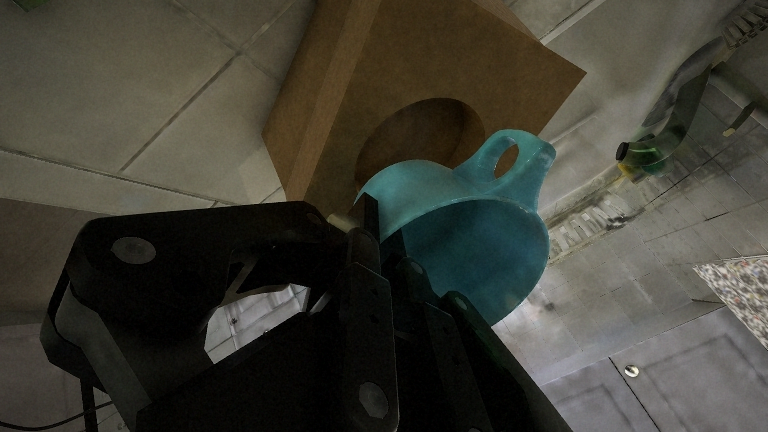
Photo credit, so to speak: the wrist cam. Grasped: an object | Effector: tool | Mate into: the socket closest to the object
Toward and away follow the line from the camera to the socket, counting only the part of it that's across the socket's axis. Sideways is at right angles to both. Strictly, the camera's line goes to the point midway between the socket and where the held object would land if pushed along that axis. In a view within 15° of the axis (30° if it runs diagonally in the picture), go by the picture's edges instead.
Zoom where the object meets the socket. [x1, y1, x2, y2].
[260, 50, 560, 350]
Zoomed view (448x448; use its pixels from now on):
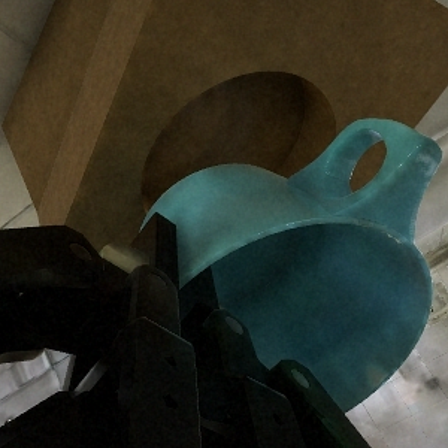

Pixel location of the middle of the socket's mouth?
(242, 171)

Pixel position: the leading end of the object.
(219, 237)

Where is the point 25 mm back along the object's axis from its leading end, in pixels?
(240, 276)

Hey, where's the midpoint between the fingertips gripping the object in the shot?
(160, 251)

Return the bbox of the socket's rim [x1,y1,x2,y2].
[141, 71, 335, 248]

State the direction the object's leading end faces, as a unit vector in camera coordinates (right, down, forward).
[-0.25, -0.59, 0.77]

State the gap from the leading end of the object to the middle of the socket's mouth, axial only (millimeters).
9.2

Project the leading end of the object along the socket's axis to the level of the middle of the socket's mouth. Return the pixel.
(211, 222)

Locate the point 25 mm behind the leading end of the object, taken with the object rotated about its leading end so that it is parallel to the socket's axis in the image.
(244, 282)

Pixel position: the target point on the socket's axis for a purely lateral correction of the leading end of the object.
(251, 186)

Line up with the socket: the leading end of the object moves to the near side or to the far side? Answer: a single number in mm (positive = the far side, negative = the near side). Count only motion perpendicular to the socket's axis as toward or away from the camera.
-15.3

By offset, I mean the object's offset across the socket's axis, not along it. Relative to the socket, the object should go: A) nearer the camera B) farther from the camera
A

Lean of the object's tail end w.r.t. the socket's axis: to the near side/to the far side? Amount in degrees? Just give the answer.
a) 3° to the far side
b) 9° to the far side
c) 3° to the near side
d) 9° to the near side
d

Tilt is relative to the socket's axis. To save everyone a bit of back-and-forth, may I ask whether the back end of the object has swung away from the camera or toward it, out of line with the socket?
Toward
